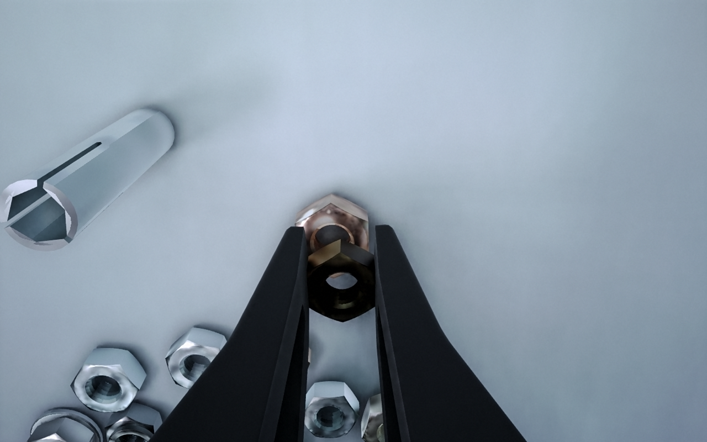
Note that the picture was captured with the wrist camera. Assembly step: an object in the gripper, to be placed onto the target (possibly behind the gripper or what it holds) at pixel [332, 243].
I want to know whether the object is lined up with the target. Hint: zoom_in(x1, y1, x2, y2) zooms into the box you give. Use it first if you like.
zoom_in(270, 140, 460, 330)
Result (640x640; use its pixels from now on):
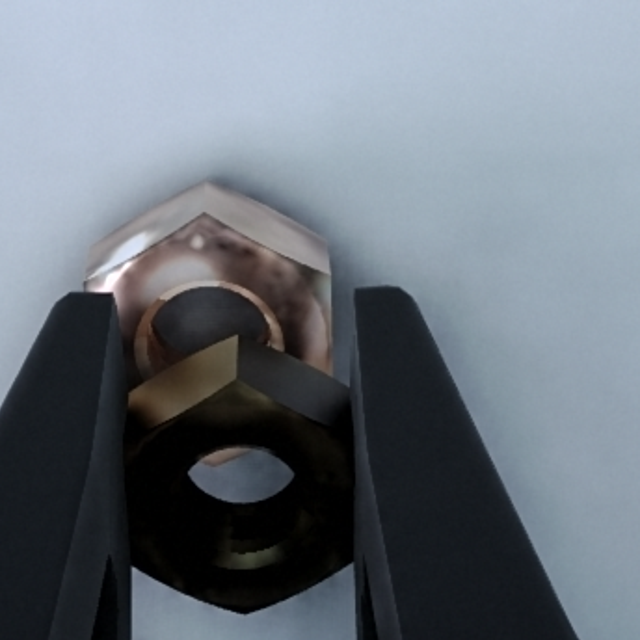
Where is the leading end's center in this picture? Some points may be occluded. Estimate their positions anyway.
(241, 446)
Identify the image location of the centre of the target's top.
(209, 349)
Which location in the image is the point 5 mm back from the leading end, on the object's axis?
(241, 488)
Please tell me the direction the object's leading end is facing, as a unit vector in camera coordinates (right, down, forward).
[-0.01, -0.43, 0.90]
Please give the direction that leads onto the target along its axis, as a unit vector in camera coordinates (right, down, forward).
[-0.02, -0.39, 0.92]
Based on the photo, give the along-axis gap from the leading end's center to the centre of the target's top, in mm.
2.6 mm
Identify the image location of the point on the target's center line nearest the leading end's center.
(209, 367)
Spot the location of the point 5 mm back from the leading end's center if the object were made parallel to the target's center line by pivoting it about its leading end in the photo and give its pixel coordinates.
(242, 485)
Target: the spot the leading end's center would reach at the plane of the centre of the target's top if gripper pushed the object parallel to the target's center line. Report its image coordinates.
(241, 427)
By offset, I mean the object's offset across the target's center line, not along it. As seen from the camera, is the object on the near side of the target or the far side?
far
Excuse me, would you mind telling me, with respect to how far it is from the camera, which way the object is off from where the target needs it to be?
Too far from the camera
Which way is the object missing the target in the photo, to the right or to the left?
It's missing it to the right.
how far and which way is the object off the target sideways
2.1 mm right
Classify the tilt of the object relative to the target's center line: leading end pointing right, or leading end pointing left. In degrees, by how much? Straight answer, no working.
Right, 0.7°
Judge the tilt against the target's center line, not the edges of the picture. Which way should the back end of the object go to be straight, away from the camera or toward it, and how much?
Toward the camera, 2.6 degrees.
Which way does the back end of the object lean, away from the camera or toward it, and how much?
Away from the camera, 2.6 degrees.
